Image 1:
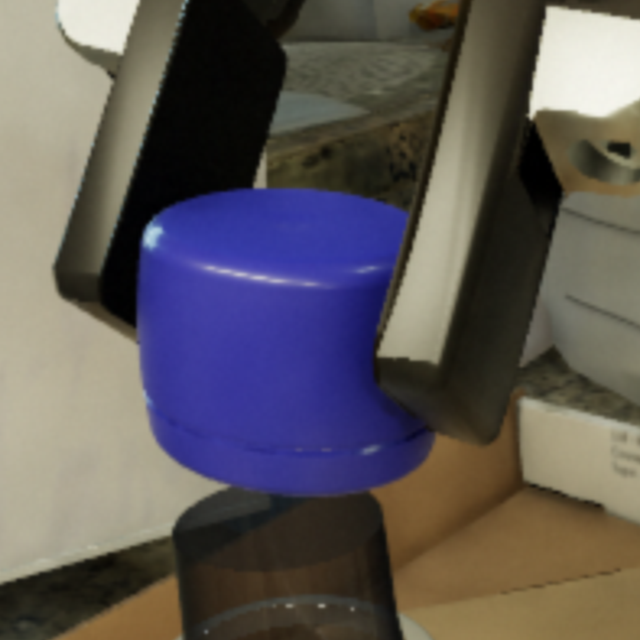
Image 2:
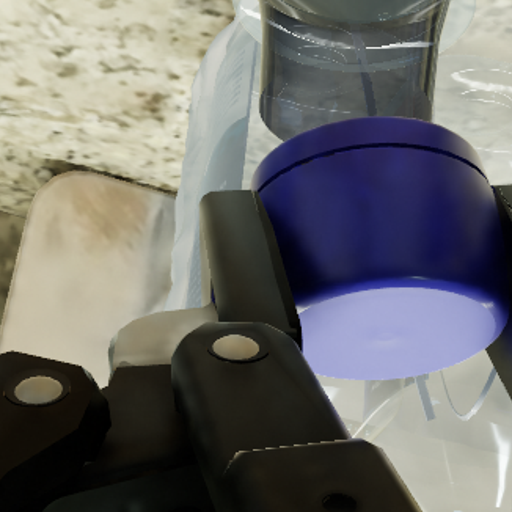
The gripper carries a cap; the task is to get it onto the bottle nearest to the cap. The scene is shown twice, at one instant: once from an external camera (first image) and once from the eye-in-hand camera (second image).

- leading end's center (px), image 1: (292, 432)
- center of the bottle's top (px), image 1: (277, 520)
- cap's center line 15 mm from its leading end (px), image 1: (292, 290)
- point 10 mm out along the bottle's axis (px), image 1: (264, 430)
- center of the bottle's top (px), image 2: (344, 113)
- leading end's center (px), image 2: (363, 178)
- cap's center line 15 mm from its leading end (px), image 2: (378, 284)
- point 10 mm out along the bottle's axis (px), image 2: (340, 179)
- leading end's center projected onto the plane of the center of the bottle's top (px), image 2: (367, 112)
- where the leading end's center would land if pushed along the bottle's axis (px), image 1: (304, 521)

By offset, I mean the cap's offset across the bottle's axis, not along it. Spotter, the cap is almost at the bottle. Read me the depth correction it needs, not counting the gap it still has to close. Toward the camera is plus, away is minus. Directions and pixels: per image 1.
-1 mm

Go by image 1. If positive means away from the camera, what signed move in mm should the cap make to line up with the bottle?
+1 mm

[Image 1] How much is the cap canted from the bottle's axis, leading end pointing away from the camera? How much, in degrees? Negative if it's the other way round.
3

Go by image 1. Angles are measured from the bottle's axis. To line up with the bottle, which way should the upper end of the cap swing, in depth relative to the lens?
Away from the lens

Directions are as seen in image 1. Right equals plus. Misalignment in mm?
3 mm

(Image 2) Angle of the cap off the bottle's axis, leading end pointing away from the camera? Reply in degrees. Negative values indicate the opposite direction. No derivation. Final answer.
1
